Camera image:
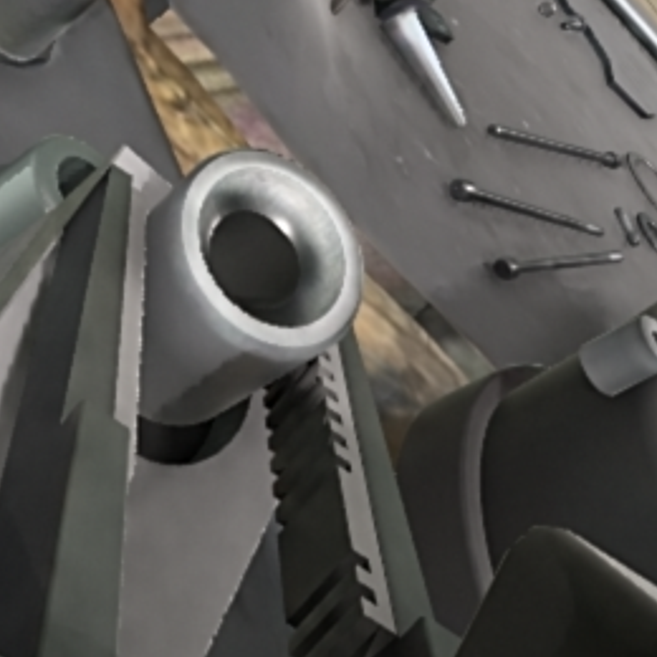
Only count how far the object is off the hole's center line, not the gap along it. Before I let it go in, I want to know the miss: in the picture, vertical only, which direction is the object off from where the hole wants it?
Up
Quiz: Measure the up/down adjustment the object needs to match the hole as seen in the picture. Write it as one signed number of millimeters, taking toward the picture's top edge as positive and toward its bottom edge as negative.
-3 mm
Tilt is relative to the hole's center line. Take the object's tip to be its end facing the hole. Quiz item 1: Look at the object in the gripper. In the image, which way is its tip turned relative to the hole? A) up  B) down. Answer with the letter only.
B
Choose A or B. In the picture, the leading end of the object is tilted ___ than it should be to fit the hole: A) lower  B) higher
A
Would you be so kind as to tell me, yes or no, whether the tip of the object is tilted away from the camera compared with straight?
Yes
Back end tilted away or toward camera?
toward
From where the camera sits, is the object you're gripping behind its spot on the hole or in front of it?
Behind
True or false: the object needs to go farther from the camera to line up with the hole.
False
